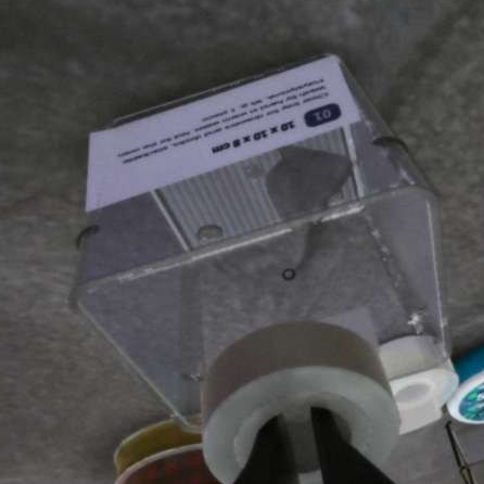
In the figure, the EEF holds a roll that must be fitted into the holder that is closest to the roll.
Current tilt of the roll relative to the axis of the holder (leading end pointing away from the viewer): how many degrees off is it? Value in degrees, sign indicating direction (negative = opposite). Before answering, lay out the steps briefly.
Leading end at [294, 391]
10 mm back along its center line: [298, 417]
If it were straight, that would be at [300, 422]
The difference has a component of 4.4 px toward the viewer
At about 1.55 px/mm, that's 4.4 / 1.55 = 2.8 mm
Its tail end leans asin(2.8 / 10) = 16° that way, so its leading end points away from the viewer
Final answer: 16
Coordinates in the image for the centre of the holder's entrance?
[288, 334]
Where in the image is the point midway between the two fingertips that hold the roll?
[298, 414]
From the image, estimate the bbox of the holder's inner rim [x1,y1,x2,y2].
[66, 186, 447, 434]
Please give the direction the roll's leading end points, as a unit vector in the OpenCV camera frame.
[-0.14, -0.58, 0.80]
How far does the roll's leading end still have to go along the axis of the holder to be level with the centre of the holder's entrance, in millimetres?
19.5 mm
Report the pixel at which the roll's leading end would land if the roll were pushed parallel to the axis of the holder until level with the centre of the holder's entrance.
[282, 335]
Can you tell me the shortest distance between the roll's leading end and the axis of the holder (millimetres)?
2.0 mm
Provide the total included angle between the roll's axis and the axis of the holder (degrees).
17°
